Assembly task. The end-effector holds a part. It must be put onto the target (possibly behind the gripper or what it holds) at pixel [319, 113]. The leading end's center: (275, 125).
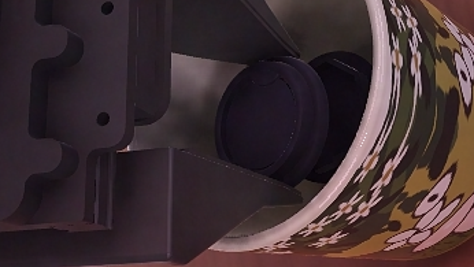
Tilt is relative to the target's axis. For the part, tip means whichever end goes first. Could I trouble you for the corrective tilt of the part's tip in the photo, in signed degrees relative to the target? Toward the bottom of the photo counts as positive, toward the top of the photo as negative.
+2°
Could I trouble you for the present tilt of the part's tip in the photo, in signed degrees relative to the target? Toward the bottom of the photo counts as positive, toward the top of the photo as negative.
-2°
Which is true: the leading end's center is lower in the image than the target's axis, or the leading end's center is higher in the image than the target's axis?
Lower
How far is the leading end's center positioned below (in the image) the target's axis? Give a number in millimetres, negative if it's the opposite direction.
6.4
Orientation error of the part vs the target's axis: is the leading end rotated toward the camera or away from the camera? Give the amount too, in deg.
Toward, 3 deg
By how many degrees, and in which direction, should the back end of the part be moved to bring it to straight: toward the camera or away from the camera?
3°, toward the camera
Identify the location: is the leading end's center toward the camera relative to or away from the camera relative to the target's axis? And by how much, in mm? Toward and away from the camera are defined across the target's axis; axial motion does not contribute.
Away, 4.2 mm
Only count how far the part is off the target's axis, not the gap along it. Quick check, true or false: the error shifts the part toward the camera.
False
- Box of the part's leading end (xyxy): [226, 57, 329, 196]
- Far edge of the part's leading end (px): (230, 110)
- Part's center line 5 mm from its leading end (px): (262, 122)
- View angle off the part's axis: 45 deg
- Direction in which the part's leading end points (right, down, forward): [0.67, 0.21, 0.72]
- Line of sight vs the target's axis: 39 deg
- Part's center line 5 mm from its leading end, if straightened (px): (263, 121)
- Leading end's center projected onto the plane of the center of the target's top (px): (299, 133)
